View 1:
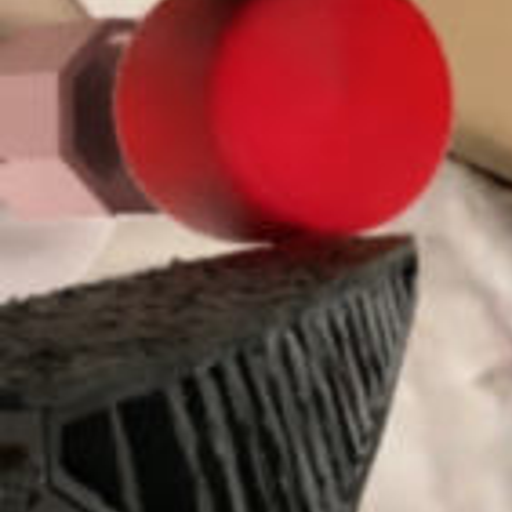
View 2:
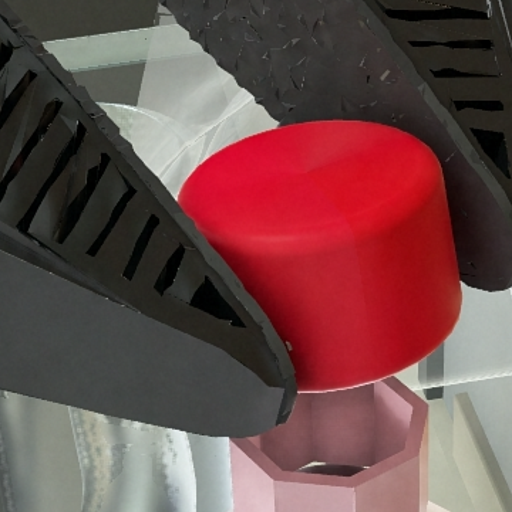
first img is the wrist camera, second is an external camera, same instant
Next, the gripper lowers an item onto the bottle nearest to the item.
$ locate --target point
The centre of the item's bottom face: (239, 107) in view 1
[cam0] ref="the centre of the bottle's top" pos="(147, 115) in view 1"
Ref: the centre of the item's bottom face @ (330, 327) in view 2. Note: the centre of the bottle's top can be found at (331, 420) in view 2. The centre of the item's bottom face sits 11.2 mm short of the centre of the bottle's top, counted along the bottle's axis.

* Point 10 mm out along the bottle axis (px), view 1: (227, 109)
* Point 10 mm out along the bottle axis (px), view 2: (327, 336)
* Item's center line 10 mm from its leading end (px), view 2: (314, 229)
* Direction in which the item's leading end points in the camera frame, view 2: [0.15, 0.85, 0.50]
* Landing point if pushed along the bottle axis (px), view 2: (334, 421)
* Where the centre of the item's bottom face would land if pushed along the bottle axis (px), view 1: (150, 114)

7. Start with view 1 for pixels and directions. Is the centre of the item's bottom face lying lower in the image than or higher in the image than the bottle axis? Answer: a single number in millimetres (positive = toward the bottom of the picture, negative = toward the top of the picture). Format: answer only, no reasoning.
-0.1

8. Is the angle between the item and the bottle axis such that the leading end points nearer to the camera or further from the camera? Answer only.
Further

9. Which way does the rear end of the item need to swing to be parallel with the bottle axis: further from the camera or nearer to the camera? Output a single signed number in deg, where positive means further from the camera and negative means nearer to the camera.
10

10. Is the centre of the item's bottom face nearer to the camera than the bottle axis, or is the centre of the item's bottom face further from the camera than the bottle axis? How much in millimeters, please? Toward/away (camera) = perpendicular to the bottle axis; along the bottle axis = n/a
0.3 mm further

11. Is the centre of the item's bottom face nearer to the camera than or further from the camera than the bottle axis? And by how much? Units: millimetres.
0.3 mm further
